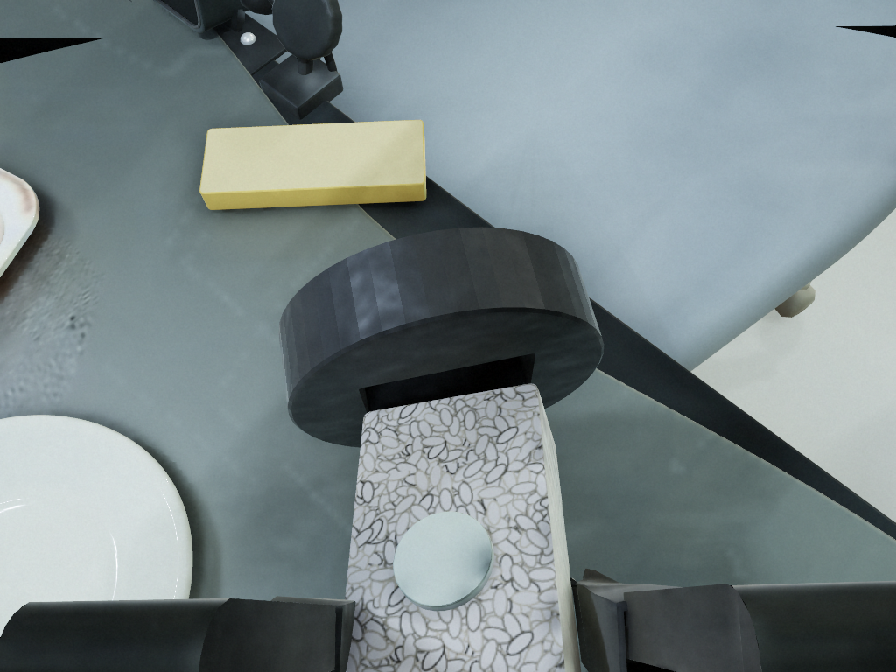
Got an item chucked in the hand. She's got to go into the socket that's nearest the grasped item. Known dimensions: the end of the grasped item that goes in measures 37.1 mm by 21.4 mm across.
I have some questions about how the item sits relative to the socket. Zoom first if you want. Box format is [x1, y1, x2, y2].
[130, 222, 580, 672]
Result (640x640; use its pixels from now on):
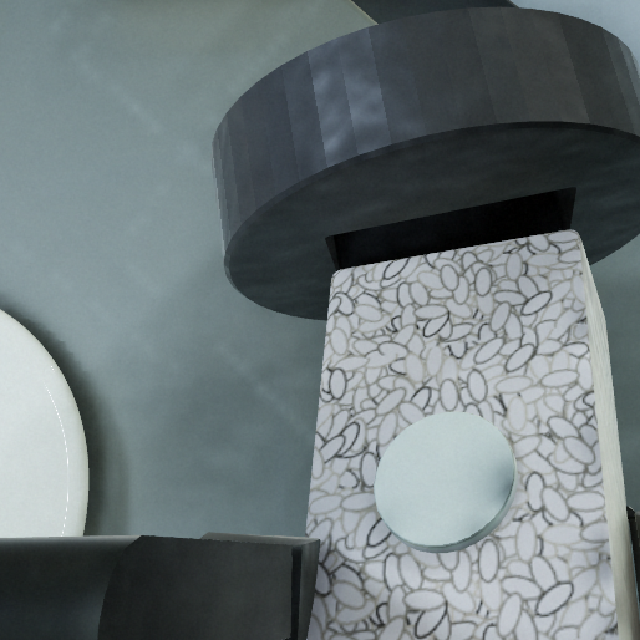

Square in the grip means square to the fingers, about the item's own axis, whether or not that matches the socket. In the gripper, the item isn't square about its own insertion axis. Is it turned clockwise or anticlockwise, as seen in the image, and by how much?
anticlockwise, 14°

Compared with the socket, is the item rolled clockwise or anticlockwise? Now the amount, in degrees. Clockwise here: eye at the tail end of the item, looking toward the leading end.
12 degrees anticlockwise

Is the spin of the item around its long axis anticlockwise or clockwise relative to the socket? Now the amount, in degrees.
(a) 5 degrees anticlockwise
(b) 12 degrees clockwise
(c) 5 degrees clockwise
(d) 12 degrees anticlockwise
d

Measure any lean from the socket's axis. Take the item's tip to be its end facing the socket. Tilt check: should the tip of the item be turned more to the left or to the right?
left

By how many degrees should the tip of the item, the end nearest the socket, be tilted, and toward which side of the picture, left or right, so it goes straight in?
10° to the left

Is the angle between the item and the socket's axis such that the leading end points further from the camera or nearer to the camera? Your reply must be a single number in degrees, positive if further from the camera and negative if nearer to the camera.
+19

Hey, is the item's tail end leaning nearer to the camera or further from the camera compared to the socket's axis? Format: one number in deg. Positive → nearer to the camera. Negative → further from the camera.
+19

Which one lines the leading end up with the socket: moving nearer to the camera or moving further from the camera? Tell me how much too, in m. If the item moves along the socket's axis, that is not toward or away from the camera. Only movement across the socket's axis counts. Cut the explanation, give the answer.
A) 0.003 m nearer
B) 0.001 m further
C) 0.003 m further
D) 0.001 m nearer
C

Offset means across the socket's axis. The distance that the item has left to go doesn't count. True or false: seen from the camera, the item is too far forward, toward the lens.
True
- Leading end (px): [470, 291]
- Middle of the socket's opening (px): [453, 239]
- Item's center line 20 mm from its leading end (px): [472, 407]
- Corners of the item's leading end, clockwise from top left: [330, 269], [578, 225], [604, 313], [376, 349]
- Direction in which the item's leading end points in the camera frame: [0.00, -0.72, 0.70]
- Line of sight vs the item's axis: 53 degrees
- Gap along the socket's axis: 0.010 m
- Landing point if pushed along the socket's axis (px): [457, 232]
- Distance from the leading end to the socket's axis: 0.003 m
